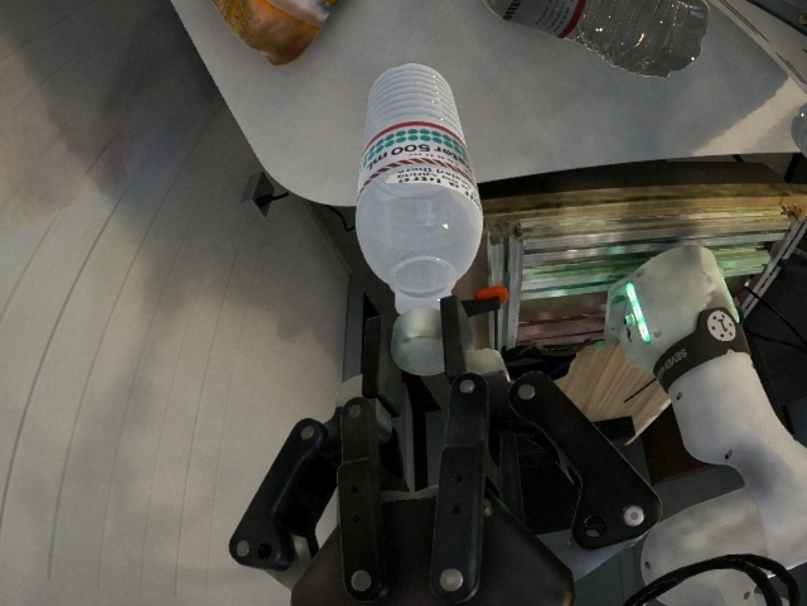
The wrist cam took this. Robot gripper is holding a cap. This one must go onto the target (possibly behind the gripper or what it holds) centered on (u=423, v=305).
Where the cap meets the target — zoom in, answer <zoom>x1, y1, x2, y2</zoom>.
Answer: <zoom>360, 240, 490, 370</zoom>
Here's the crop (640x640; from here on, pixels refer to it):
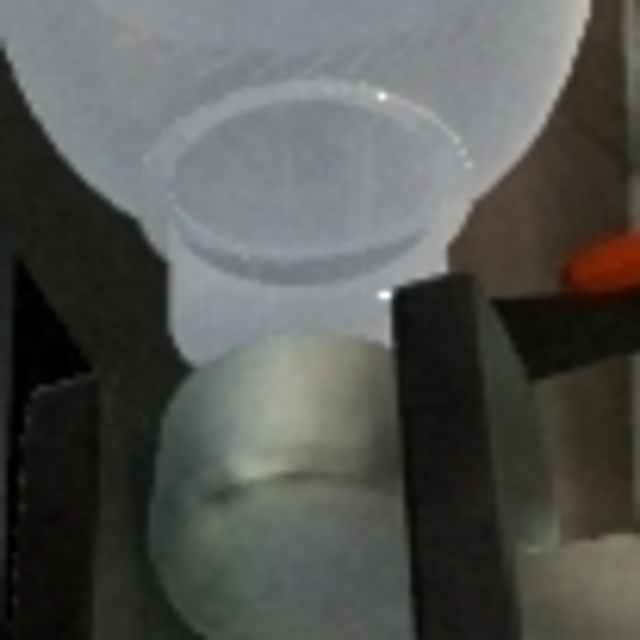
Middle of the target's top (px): (311, 322)
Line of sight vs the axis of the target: 55 degrees
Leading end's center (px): (319, 450)
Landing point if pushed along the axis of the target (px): (313, 359)
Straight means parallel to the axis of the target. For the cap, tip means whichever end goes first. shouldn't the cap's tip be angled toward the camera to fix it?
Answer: yes
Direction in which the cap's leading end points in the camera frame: [0.06, -0.67, 0.74]
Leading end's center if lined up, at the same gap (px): (316, 414)
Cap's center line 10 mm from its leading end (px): (316, 538)
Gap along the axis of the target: 9.3 mm
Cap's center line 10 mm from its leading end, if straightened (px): (324, 553)
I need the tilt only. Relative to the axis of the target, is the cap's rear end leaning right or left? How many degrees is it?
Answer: Left, 4 degrees
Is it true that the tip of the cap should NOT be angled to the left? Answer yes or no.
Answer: no
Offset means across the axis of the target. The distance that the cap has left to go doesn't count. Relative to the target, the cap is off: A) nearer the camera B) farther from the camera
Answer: B
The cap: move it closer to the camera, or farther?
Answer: Closer
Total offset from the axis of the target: 5.7 mm
